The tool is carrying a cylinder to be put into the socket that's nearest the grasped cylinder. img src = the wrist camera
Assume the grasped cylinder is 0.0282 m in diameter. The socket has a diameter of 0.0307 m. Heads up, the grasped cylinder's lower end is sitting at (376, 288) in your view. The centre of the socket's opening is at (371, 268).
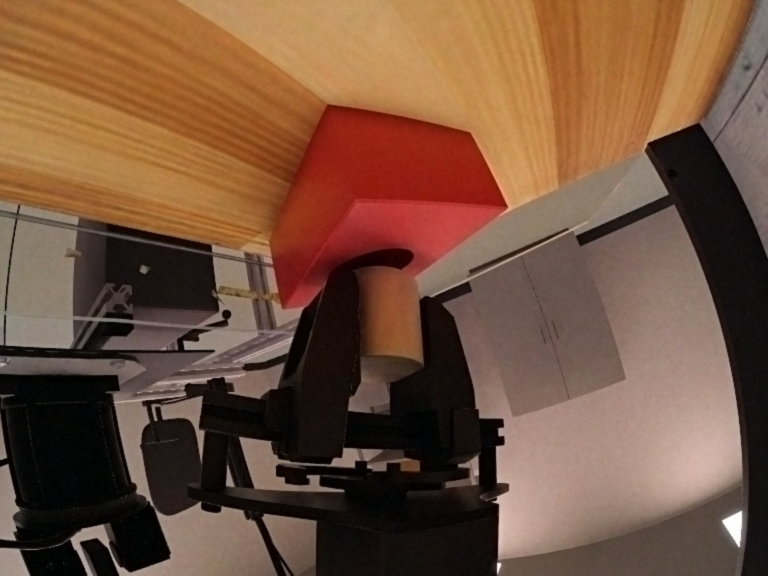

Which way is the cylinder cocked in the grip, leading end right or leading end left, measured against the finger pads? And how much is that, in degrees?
0 degrees
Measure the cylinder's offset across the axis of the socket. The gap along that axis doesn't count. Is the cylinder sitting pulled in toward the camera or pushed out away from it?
Pushed out away from the camera, 2.2 mm.
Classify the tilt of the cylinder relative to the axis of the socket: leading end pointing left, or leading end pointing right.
Right
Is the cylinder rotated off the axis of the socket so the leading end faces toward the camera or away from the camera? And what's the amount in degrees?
Away, 17 degrees
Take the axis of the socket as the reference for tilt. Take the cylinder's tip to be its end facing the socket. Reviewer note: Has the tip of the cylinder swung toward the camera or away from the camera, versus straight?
The tip has swung 17° away from the camera.
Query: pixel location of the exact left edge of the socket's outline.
(328, 281)
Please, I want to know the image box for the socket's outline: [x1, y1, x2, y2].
[327, 248, 414, 285]
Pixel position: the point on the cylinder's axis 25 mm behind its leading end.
(377, 357)
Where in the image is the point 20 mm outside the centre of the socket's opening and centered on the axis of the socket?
(387, 324)
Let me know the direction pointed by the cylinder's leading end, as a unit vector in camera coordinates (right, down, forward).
[-0.02, -0.85, 0.52]
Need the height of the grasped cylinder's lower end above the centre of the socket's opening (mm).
6.7 mm
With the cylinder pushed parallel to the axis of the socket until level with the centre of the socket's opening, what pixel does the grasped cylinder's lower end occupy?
(371, 270)
